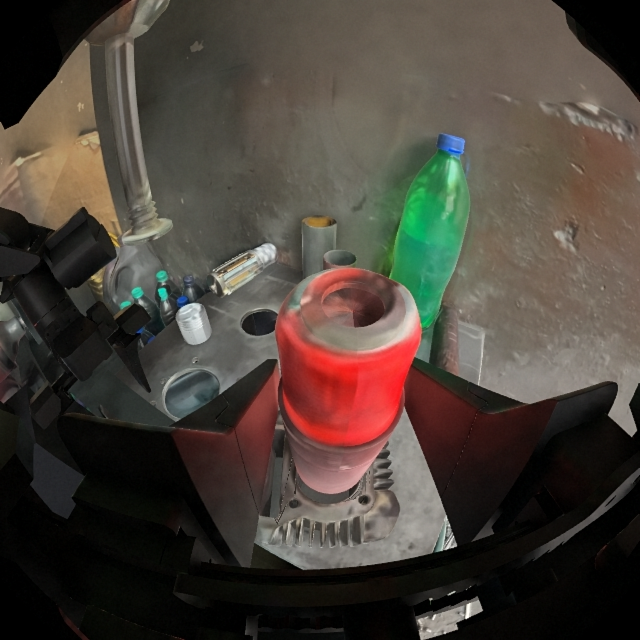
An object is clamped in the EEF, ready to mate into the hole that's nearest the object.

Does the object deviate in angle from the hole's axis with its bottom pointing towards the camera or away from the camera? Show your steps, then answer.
If it were straight, the object would be seen about 20° from end-on
It's seen about 15° from end-on
Its back end leans 20 - 15 = 5° towards the camera, so its bottom points away from the camera
Answer: away
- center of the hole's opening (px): (328, 473)
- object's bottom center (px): (330, 460)
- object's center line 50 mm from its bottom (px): (335, 434)
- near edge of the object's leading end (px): (324, 493)
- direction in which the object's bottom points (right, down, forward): [-0.01, 0.69, 0.72]
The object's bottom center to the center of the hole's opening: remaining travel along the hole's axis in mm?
Unclear from this far: about 23 to 46 mm. A closer look would help.
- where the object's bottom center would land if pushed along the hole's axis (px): (328, 473)
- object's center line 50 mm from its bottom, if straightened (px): (336, 428)
